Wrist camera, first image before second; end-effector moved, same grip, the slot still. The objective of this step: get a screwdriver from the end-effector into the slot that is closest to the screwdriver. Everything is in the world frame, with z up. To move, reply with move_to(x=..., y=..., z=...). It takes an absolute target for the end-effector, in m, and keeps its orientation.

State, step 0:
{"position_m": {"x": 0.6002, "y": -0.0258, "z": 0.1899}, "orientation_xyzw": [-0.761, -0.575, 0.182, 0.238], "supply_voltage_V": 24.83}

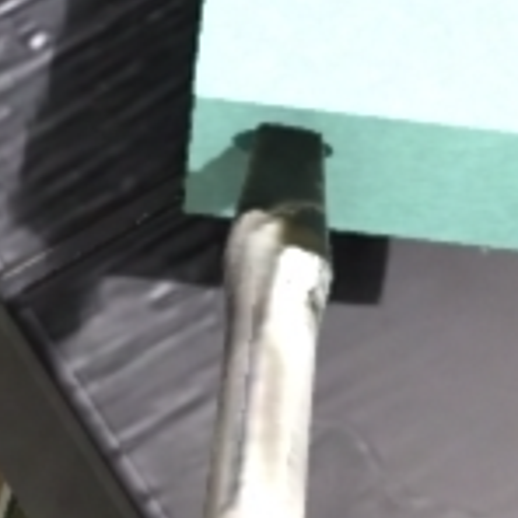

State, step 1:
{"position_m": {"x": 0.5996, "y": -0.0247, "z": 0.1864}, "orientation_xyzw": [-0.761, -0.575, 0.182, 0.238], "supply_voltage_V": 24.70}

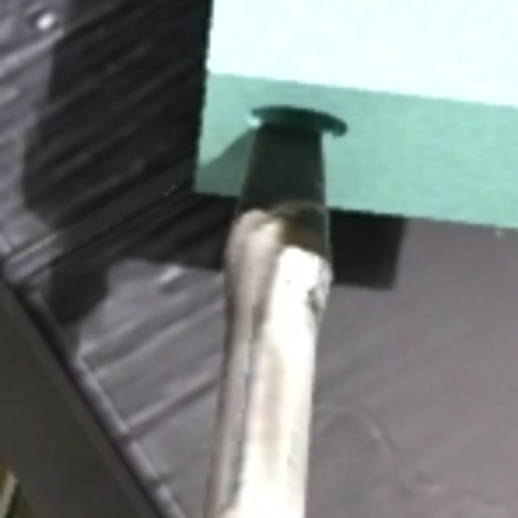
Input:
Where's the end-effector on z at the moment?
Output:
0.1864
